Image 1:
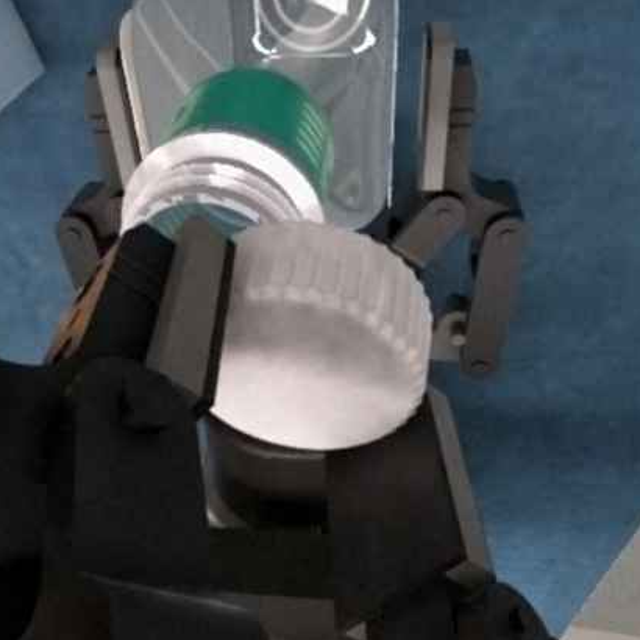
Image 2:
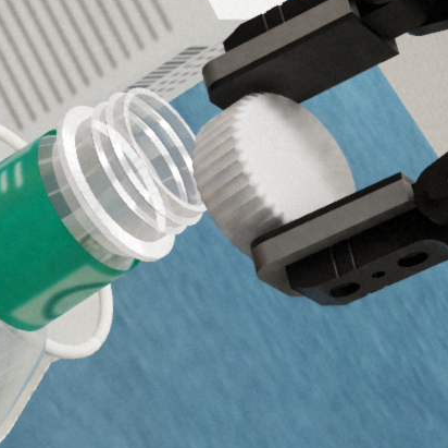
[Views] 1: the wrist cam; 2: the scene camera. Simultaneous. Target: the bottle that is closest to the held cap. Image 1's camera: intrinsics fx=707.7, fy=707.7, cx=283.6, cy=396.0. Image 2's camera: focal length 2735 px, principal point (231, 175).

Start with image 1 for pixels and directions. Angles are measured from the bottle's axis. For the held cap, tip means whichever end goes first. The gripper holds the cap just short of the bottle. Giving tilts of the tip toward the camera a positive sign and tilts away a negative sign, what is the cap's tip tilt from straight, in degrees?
+11°

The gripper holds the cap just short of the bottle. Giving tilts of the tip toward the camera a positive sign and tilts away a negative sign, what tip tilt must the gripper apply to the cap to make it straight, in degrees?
-11°

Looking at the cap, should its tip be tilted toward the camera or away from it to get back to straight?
away

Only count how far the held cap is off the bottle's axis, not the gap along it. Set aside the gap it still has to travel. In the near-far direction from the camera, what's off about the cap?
It's too near the camera.

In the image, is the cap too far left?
No
